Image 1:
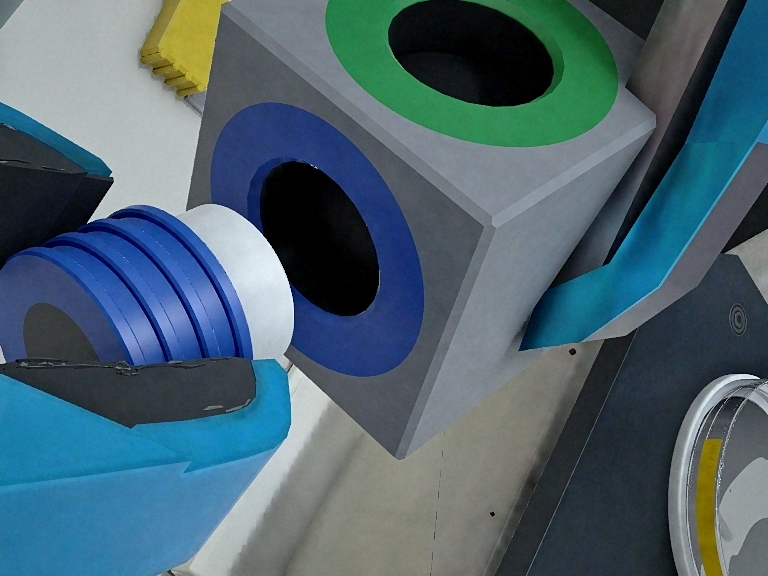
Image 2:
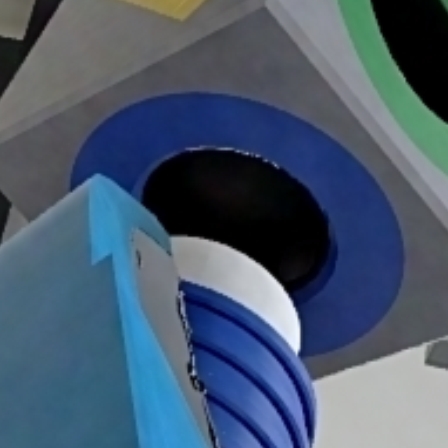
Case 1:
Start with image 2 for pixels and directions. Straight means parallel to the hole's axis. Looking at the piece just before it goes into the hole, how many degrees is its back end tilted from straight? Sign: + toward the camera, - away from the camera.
+3°
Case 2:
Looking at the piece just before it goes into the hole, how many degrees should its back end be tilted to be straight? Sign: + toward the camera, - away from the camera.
-3°
